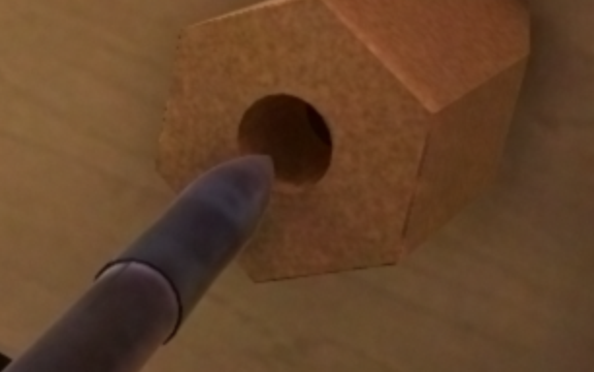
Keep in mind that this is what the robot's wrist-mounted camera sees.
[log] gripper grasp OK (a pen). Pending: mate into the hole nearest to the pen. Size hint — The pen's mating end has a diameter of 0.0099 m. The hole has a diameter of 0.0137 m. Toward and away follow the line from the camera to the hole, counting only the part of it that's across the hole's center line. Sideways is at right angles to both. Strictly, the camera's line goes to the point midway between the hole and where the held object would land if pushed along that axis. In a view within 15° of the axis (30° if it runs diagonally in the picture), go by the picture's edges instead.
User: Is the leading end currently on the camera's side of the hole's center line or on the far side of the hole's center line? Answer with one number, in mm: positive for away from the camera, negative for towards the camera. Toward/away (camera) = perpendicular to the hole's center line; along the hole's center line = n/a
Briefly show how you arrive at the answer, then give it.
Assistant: Leading end at x=267, y=160, hole at x=283, y=143
Gap along the axis ≈ 2.4 mm
Pushed straight in, it lands at x=275, y=155
Its miss has a component of 13.5 px away from the camera
Scale that way ≈ 6.63 px/mm
Offset = 13.5 / 6.63 = 2.0 mm
=> +2.0
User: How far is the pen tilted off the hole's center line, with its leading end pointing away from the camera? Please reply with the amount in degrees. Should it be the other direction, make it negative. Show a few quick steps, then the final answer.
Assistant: Leading end at x=267, y=160
50 mm back along its center line: x=136, y=302
If it were straight, that would be at x=60, y=274
The difference has a component of 49.1 px towards the camera
At about 7.75 px/mm, that's 49.1 / 7.75 = 6.3 mm
Its tail end leans asin(6.3 / 50) = 7° that way, so its leading end points away from the camera
=> +7
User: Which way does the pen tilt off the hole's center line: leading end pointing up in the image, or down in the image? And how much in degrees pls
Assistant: 7° up
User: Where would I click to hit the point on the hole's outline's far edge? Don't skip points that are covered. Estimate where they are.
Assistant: x=244, y=165
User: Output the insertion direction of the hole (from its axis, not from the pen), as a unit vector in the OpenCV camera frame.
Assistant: [0.58, -0.17, 0.80]
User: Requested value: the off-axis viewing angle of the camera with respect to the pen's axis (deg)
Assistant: 23
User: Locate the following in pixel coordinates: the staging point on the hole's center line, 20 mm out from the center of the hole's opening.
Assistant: x=214, y=180
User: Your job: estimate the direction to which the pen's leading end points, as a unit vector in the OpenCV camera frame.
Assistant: [0.42, -0.22, 0.88]
